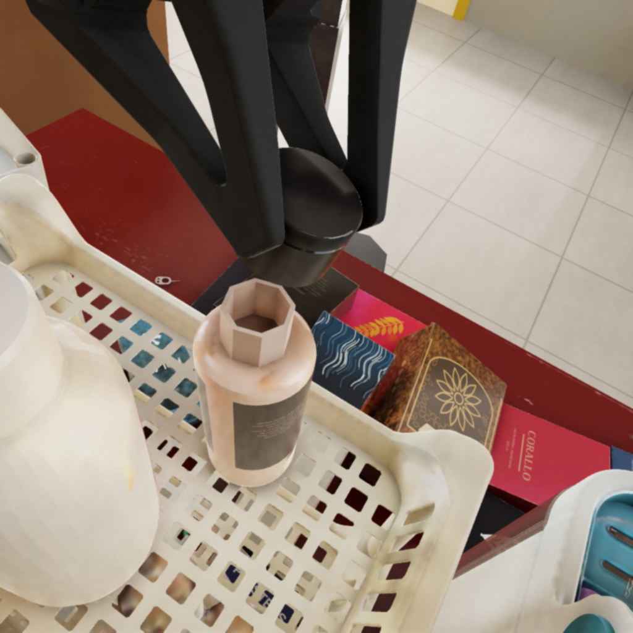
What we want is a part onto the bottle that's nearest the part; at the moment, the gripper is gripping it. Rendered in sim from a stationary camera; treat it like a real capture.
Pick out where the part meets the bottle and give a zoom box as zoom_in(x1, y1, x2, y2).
zoom_in(140, 90, 430, 380)
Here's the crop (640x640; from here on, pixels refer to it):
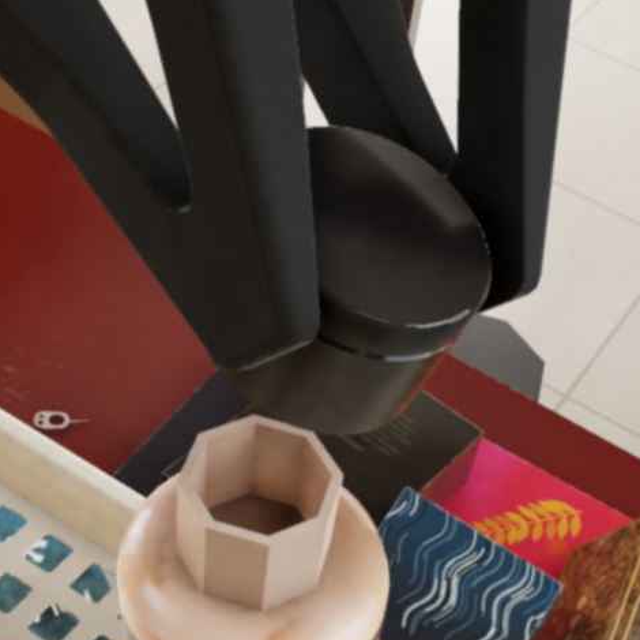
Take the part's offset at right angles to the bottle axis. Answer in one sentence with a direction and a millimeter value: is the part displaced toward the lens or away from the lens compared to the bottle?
It is displaced 1.8 mm toward the lens.
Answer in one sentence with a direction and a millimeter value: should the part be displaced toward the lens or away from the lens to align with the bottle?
It should be displaced 1.8 mm away from the lens.
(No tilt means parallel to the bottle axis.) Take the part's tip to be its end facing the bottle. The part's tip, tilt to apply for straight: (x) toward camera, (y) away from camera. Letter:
x
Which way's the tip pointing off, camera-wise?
Away from the camera.
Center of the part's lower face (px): (311, 334)
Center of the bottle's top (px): (261, 477)
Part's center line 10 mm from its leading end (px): (346, 276)
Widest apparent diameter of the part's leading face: 240 px
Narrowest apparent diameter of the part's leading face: 171 px
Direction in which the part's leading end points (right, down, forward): [-0.42, 0.49, 0.77]
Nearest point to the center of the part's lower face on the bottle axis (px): (277, 317)
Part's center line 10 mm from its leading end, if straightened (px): (321, 265)
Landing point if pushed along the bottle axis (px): (290, 491)
